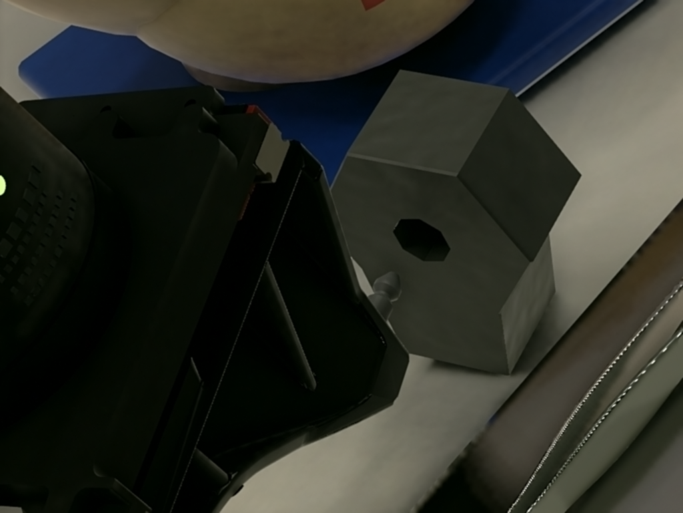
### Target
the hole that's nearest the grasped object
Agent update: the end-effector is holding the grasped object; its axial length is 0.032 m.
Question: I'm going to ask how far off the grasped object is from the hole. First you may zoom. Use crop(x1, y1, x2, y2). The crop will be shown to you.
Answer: crop(350, 190, 500, 340)
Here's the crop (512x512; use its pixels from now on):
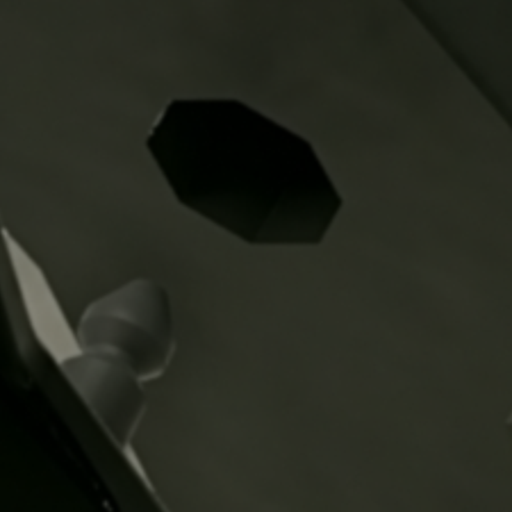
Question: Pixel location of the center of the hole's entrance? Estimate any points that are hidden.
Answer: x=243, y=172
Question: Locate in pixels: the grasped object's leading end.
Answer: x=151, y=288
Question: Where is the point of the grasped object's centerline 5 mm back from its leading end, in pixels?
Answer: x=120, y=349
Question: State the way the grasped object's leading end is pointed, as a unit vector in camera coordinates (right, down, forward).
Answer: [0.39, -0.75, 0.54]
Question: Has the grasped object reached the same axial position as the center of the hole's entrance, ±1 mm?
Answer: No
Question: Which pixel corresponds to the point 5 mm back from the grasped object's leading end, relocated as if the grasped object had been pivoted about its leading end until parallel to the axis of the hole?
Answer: x=117, y=345
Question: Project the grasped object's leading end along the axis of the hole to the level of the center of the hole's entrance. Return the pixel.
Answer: x=211, y=189
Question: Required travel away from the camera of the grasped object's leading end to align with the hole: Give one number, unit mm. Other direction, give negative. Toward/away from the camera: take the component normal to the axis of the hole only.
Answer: -3.4
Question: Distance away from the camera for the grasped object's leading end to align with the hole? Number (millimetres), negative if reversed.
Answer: -3.4
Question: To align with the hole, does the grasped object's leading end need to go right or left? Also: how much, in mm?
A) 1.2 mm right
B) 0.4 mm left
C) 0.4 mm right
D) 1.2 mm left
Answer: A
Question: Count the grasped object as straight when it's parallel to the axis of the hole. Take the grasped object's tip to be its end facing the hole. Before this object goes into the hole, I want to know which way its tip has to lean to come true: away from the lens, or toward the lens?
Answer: Away from the lens
